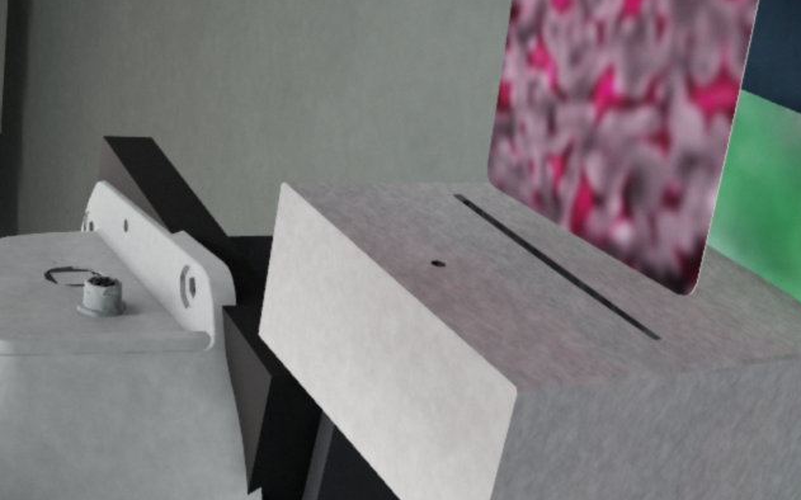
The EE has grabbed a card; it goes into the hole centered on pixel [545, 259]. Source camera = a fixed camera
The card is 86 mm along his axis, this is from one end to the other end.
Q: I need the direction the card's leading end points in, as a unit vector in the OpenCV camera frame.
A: [-0.12, 0.91, 0.39]
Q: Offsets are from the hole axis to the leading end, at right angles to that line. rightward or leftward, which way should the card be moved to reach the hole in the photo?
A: leftward
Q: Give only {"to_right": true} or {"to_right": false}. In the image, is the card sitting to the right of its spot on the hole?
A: {"to_right": true}
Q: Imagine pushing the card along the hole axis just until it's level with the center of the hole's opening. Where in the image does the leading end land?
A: (559, 304)
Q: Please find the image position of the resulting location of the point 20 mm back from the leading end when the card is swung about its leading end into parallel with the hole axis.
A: (607, 119)
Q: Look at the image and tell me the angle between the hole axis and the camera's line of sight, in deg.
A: 70
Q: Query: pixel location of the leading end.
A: (577, 235)
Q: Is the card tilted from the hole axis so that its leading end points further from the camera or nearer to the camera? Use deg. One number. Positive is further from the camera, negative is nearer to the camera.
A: 1
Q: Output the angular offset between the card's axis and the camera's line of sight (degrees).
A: 70
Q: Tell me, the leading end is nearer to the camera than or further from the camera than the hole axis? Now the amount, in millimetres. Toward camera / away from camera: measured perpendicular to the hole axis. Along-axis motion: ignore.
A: 20.0 mm nearer
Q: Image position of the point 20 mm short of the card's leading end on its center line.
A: (596, 118)
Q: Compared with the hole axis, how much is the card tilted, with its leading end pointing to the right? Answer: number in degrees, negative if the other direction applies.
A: 5
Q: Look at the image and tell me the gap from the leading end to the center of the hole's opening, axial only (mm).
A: 12.7
